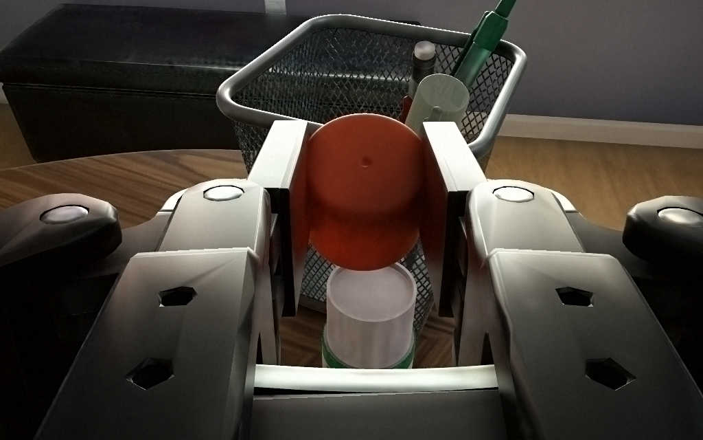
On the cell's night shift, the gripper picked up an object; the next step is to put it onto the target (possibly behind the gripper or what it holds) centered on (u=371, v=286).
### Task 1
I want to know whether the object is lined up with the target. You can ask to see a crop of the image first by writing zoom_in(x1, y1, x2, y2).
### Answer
zoom_in(190, 100, 530, 440)
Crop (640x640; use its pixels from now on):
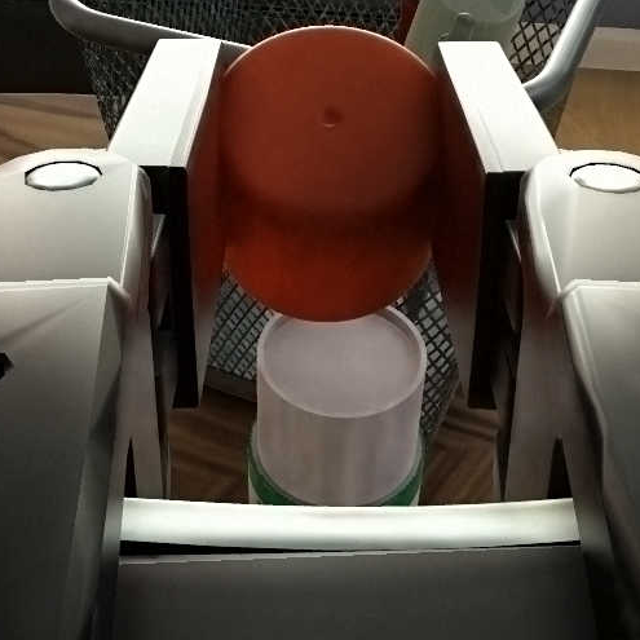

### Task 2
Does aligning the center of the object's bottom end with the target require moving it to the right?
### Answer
yes

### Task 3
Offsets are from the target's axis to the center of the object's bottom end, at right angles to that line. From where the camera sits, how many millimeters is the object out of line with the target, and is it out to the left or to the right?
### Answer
3.0 mm, to the left
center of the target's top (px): (341, 351)
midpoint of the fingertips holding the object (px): (329, 130)
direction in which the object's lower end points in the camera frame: [-0.01, 0.50, 0.87]
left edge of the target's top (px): (256, 347)
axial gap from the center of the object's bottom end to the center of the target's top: 2.58 cm
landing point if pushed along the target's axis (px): (319, 370)

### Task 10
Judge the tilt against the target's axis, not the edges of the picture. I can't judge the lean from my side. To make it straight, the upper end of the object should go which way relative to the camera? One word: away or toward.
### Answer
away

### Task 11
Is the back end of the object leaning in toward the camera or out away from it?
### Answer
toward
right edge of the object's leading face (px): (435, 229)
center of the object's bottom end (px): (325, 223)
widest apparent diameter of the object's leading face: 221 px
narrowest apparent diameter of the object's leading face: 190 px
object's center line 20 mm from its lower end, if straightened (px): (331, 79)

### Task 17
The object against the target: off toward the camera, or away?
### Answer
toward the camera
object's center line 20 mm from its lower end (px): (329, 125)
